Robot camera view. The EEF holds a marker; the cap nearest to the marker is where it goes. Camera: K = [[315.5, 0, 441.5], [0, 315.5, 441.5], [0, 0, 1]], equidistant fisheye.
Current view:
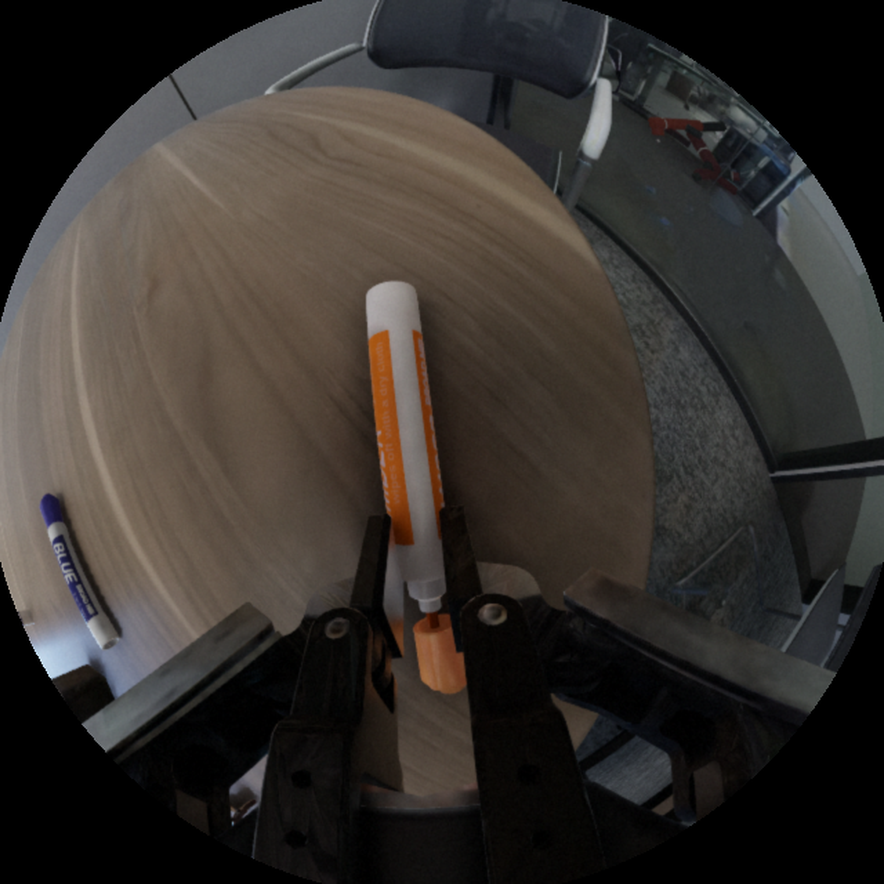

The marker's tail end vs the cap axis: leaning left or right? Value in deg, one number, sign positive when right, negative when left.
+4
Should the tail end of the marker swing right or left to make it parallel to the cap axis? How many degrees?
left, 4°
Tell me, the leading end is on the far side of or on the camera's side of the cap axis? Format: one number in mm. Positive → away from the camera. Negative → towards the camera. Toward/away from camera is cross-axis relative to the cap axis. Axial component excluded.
-2.9
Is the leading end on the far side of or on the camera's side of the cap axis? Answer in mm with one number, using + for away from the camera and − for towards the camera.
-2.9
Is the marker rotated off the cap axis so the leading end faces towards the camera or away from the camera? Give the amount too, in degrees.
away, 4°
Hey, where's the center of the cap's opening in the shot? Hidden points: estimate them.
(436,623)
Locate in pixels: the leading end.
(433,626)
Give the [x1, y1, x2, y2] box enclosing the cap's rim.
[417, 615, 454, 632]
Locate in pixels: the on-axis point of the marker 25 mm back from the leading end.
(422,556)
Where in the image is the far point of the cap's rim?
(434,616)
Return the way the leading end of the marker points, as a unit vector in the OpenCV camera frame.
[0.13, 0.99, -0.07]
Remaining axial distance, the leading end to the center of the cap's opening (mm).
0.7 mm
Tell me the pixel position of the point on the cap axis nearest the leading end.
(435,622)
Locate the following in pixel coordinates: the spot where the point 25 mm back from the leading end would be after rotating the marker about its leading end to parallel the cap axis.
(417,556)
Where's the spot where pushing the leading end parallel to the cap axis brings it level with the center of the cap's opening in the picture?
(434,627)
